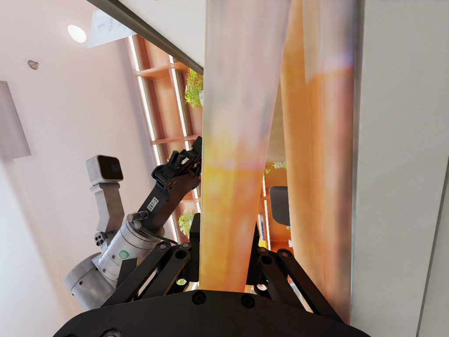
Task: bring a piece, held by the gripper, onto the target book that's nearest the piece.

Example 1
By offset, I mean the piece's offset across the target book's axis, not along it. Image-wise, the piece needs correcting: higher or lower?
Higher
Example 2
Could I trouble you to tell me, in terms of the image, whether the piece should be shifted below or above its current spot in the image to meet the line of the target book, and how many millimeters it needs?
Above, 7.5 mm
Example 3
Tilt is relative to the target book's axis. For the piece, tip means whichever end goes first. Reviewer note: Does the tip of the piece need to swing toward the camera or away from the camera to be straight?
The tip needs to swing 16° toward the camera.
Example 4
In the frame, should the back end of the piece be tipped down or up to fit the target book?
down
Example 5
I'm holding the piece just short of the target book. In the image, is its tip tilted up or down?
Down
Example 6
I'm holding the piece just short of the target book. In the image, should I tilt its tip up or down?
Up
